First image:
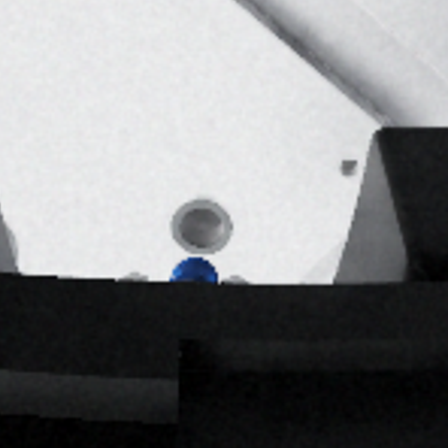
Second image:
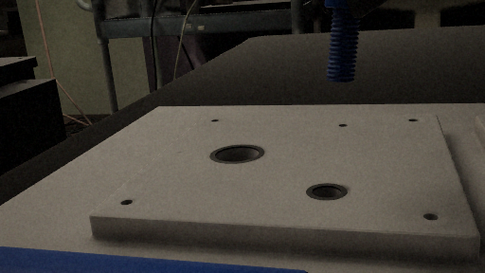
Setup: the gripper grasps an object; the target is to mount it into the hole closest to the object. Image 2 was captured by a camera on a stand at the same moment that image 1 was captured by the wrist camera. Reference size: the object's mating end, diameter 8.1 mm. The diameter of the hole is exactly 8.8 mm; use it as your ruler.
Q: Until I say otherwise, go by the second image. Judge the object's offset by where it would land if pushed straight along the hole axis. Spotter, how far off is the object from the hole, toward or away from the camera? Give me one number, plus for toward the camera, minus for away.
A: -2.0 mm

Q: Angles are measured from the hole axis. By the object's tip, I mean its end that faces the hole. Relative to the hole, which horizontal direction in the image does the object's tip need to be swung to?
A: Right

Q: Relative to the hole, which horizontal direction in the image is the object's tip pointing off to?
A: Left

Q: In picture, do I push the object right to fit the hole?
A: No

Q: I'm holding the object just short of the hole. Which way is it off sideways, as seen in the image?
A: Right.
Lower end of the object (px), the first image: (194, 278)
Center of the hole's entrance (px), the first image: (201, 227)
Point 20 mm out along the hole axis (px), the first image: (194, 269)
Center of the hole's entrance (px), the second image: (326, 191)
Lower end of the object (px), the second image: (339, 80)
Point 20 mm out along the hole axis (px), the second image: (324, 129)
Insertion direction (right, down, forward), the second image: [0.08, 0.95, 0.30]
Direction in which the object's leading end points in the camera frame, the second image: [-0.05, 0.97, 0.25]
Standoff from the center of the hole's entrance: 34.0 mm
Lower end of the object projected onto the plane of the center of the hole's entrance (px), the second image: (342, 188)
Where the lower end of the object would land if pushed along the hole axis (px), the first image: (207, 205)

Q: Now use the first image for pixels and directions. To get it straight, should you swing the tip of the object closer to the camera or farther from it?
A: closer
